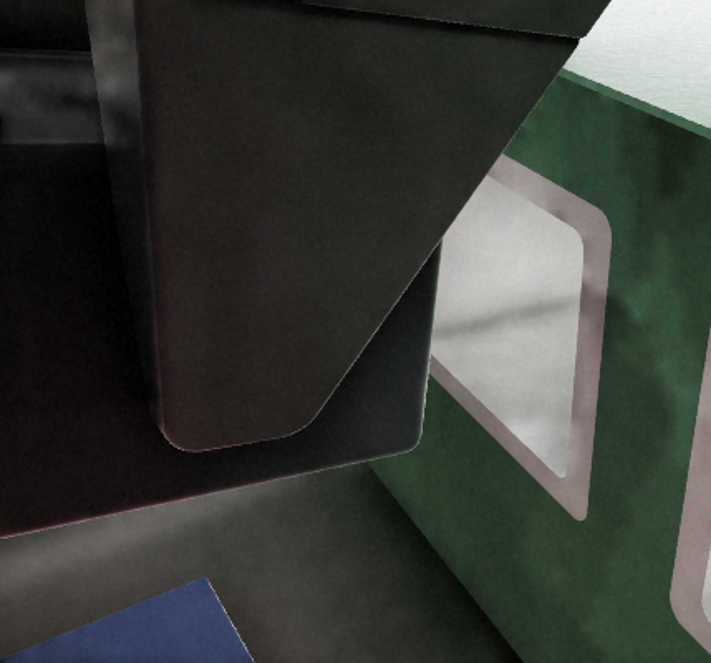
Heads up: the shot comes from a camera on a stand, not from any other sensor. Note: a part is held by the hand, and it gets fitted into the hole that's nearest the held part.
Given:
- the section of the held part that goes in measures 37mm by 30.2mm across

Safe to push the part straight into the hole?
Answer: Not yet. Swing the part's back end 6° toward the bottom of the picture and 5° further from the camera, pivoting on its leading end. Move the part 9.2 mm toward the bottom of the picture and 9.3 mm further from the camera. Then slide it straight in.
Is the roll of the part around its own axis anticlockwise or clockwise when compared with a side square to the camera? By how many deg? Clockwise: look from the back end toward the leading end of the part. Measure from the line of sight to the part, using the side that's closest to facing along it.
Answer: clockwise, 21°
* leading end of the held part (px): (355, 241)
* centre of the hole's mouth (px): (486, 297)
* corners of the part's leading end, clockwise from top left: (294, 57), (462, 146), (426, 455), (283, 306)
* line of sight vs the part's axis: 65°
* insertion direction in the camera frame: [0.84, -0.23, 0.49]
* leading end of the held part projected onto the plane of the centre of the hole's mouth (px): (505, 212)
